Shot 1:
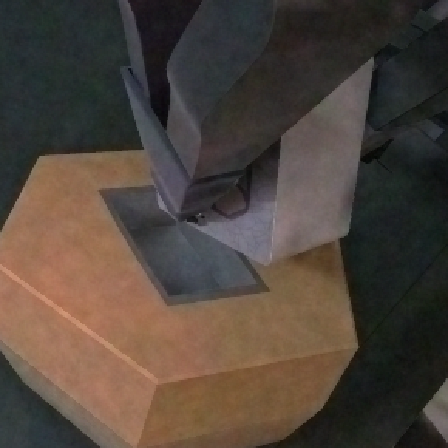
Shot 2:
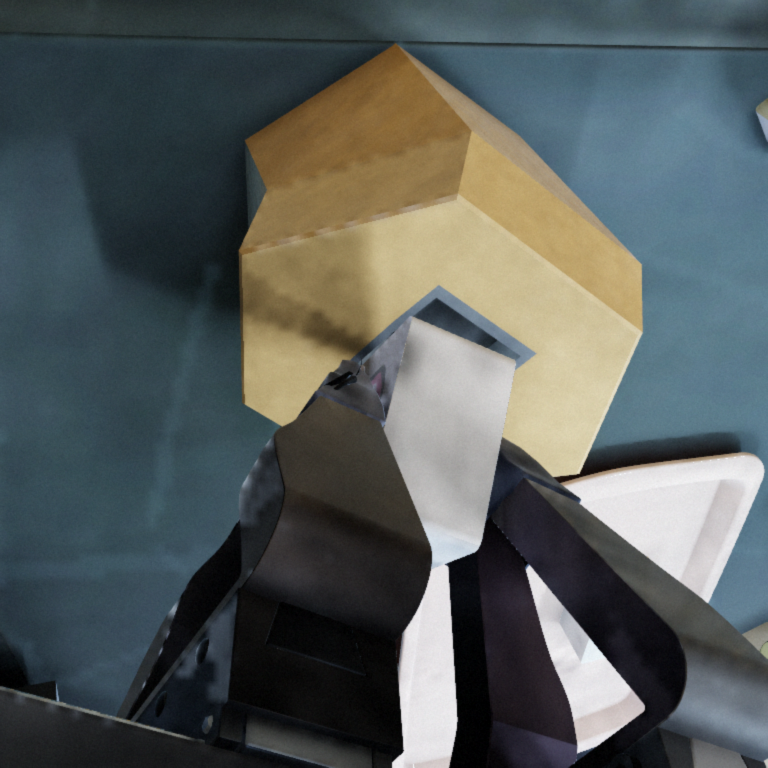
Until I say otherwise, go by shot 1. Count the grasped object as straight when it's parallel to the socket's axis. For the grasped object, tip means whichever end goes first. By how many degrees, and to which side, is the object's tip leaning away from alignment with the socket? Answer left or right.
14 degrees, right
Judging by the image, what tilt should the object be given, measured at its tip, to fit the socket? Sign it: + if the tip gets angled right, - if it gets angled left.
-14°
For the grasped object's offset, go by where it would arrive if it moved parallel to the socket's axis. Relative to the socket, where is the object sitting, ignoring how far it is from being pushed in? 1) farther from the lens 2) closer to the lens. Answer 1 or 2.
2
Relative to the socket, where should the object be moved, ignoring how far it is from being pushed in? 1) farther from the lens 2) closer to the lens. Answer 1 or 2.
1
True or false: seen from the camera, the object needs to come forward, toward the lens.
False
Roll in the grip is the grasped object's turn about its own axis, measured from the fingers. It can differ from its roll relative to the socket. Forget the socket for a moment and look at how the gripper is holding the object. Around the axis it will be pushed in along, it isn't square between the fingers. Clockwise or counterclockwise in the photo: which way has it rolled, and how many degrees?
counterclockwise, 7 degrees
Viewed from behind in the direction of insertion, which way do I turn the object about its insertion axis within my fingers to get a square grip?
Clockwise
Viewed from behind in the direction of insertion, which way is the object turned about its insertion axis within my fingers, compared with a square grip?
Anticlockwise
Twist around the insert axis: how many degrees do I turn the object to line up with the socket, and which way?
10°, clockwise
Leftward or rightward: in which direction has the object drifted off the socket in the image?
Rightward
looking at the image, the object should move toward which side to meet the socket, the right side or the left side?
the left side
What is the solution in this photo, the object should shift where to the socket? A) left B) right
A
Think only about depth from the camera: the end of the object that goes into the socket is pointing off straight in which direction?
Toward the camera
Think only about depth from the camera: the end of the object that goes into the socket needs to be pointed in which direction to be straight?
Away from the camera
